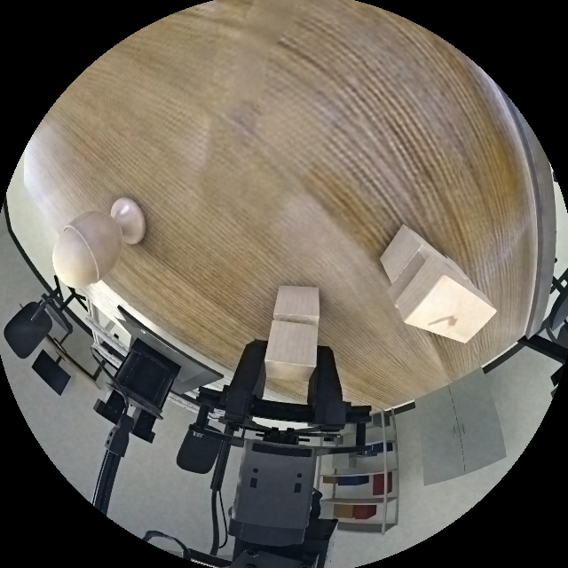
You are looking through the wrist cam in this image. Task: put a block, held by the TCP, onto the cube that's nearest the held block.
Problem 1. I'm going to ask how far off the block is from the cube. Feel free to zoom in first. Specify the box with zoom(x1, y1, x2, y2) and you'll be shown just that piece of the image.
zoom(240, 290, 340, 390)
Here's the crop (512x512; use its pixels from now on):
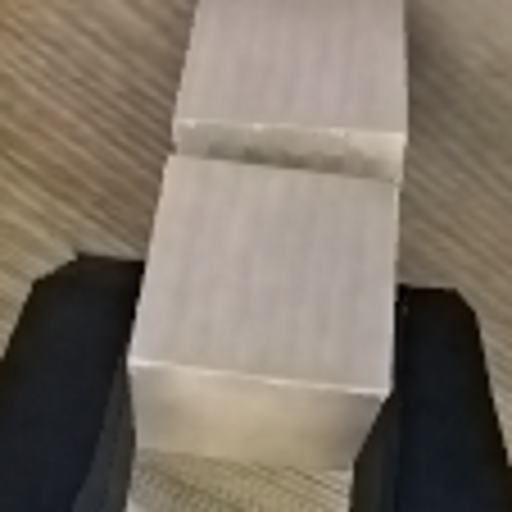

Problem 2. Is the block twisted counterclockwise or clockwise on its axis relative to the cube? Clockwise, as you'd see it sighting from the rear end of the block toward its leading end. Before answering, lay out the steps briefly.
Across its leading end, its midline runs from (167, 209) to (378, 235)
Matched to the cube, that would run from (167, 215) to (380, 230)
So it's rolled about 6° clockwise
Answer: Clockwise

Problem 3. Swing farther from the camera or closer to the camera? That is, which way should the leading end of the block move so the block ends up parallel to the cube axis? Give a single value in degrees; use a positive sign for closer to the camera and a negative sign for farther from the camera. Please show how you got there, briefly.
If it were straight, the block would be seen about 52° from end-on
It's seen about 59° from end-on
Its rear end leans 59 - 52 = 7° farther from the camera, so its leading end points closer to the camera
Answer: -7

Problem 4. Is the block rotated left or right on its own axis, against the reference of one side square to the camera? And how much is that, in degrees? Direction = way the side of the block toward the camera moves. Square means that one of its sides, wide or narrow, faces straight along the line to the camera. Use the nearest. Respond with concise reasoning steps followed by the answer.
Across its leading end, its midline runs from (167, 209) to (378, 235)
Square to the camera, that would run from (167, 211) to (379, 234)
So it's rolled about 2° right
Answer: Right, 2°

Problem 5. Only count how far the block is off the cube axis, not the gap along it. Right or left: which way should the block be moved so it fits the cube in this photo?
right

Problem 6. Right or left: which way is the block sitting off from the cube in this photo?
left
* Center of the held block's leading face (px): (273, 223)
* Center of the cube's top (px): (287, 204)
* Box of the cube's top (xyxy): [171, 119, 409, 275]
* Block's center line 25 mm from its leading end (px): (253, 394)
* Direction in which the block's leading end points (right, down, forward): [0.12, -0.70, 0.71]
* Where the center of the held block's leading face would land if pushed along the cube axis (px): (274, 213)
